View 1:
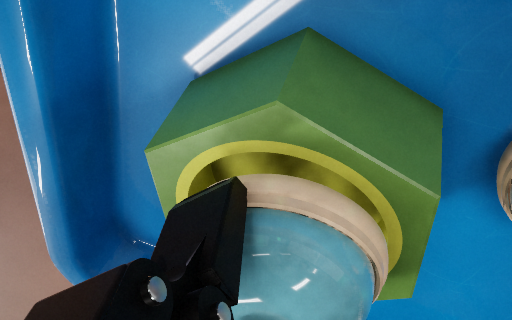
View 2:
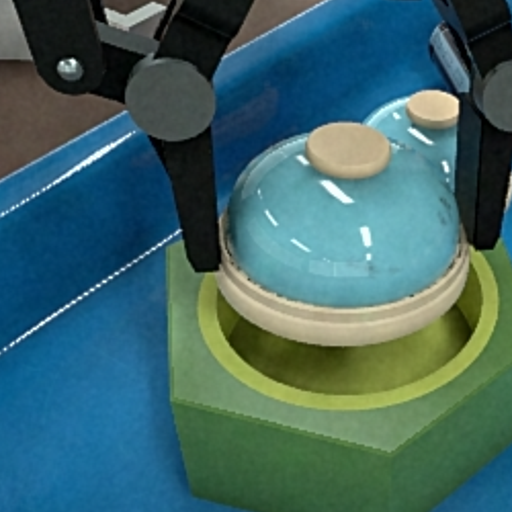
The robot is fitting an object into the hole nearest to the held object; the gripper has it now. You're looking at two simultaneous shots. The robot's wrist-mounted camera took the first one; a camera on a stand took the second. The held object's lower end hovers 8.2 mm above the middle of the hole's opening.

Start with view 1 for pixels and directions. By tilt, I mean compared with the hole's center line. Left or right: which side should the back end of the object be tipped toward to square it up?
Left
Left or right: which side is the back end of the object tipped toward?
Right
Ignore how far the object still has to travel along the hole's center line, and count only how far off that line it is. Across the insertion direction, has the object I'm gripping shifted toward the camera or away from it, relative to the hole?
It has shifted toward the camera.
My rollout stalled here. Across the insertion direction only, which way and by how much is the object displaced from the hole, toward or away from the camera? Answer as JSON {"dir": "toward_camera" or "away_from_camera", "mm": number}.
{"dir": "toward_camera", "mm": 4.0}
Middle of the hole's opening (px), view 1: [282, 228]
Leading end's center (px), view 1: [284, 242]
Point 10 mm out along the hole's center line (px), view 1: [275, 251]
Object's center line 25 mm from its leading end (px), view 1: [269, 310]
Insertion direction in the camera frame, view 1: [0.28, -0.67, 0.68]
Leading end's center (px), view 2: [345, 262]
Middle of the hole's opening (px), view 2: [354, 292]
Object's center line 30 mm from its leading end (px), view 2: [348, 172]
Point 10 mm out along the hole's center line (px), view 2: [354, 266]
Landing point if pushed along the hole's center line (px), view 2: [345, 283]
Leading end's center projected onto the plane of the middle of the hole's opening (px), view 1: [289, 223]
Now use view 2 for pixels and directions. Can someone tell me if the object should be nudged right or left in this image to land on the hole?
It should be nudged right.
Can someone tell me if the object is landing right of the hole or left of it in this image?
It's landing left of it.
